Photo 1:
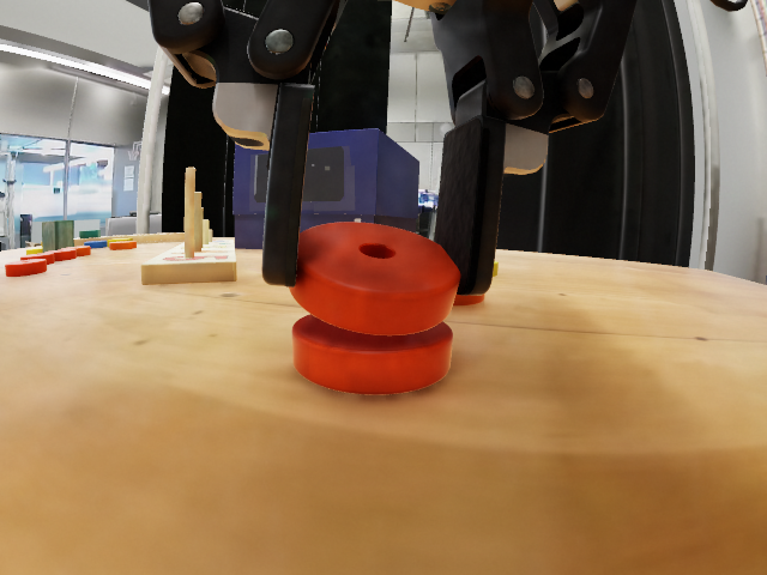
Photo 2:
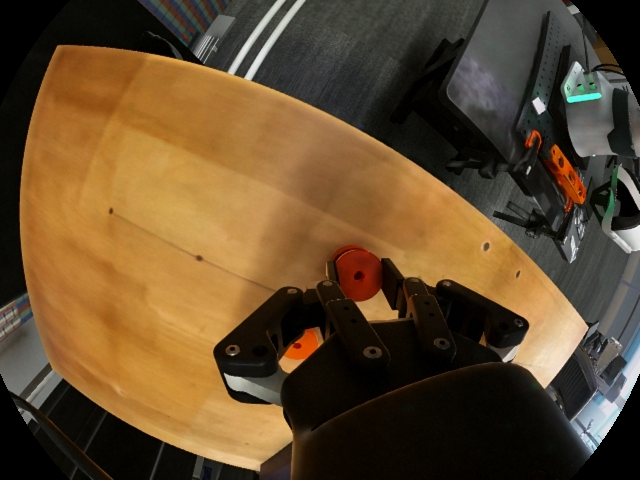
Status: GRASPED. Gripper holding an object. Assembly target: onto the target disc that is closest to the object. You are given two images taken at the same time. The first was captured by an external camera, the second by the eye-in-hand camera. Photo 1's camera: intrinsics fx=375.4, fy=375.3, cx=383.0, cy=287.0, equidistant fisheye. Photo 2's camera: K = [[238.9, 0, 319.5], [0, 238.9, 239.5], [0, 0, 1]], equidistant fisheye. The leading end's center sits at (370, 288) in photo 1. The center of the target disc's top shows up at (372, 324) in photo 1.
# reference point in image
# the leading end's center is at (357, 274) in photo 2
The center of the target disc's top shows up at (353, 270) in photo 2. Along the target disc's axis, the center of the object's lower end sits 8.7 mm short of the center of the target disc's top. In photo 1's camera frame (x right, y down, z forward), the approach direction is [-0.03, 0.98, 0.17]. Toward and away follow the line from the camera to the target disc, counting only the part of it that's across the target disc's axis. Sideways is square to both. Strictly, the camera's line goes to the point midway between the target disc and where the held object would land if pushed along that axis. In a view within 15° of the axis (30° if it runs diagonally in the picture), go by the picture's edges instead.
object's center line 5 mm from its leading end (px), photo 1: (374, 268)
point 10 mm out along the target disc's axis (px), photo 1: (373, 281)
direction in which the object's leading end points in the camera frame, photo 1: [-0.16, 0.87, 0.47]
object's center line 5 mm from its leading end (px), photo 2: (358, 275)
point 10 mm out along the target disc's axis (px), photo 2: (356, 276)
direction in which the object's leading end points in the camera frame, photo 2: [-0.02, 0.03, 1.00]
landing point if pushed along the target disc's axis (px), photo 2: (354, 270)
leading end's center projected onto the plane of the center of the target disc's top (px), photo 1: (369, 325)
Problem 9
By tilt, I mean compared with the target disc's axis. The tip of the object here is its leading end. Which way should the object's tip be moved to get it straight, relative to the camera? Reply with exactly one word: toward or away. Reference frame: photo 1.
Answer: toward
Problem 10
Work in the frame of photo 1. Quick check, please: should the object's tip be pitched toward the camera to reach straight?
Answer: Yes
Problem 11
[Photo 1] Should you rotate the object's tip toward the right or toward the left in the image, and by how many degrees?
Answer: Toward the right, 7°
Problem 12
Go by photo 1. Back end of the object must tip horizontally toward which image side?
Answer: Left
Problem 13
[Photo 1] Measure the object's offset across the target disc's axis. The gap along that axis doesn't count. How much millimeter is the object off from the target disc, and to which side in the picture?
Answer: 0.6 mm to the left
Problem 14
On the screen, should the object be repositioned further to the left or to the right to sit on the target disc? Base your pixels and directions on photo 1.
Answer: It should be repositioned further to the right.
